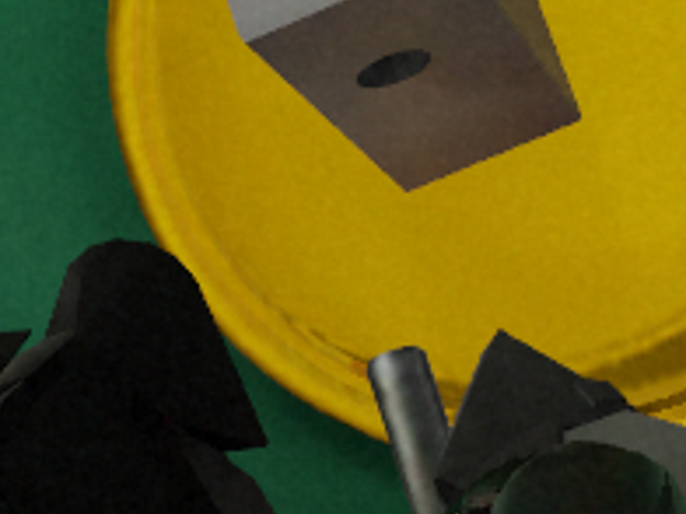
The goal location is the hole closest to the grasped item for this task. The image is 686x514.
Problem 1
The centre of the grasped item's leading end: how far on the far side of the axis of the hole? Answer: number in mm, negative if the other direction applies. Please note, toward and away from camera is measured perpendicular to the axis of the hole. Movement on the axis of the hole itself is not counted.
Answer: -2.6

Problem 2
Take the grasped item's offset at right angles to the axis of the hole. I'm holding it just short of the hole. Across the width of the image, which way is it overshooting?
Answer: To the left.

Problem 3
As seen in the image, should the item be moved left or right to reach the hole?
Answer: Right

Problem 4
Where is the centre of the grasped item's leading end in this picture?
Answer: [392, 353]

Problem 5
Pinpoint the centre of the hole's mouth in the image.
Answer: [394, 69]

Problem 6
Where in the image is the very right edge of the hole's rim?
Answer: [431, 55]

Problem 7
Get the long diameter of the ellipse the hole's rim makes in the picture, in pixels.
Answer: 80 px

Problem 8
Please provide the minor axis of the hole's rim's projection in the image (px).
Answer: 30 px

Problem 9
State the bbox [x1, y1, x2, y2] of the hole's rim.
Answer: [356, 49, 431, 88]

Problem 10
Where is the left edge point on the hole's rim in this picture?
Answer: [356, 82]

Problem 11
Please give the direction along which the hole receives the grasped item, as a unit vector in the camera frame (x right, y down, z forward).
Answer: [-0.30, -0.90, 0.31]

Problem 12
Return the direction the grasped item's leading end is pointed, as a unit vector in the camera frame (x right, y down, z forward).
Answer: [-0.31, -0.93, 0.19]

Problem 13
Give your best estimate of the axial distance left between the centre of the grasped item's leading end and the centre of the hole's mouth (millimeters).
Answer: 23.1 mm

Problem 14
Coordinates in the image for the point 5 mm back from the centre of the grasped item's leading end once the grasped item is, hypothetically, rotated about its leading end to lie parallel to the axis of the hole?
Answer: [413, 413]

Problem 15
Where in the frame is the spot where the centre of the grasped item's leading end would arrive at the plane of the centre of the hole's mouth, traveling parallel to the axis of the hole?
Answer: [302, 88]
